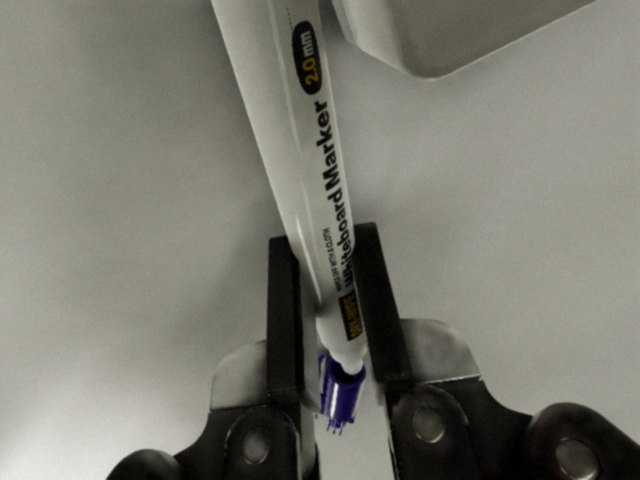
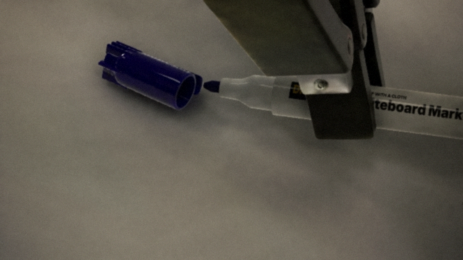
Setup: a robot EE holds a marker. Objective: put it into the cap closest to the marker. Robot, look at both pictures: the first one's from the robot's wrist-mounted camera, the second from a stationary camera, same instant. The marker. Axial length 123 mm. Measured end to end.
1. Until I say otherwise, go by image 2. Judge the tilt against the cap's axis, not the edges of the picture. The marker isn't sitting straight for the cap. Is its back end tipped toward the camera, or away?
Away
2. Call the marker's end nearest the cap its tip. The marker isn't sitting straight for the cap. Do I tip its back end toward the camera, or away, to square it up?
Toward
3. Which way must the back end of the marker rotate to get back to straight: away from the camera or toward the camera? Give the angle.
Toward the camera, 7°
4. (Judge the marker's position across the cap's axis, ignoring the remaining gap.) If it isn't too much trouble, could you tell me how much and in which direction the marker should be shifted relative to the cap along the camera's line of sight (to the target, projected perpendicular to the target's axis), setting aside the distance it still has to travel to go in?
6.1 mm away from the camera
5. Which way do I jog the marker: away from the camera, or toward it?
away
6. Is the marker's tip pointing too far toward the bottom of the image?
Yes
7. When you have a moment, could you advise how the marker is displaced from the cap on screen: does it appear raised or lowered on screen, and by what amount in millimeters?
Raised, 5.1 mm
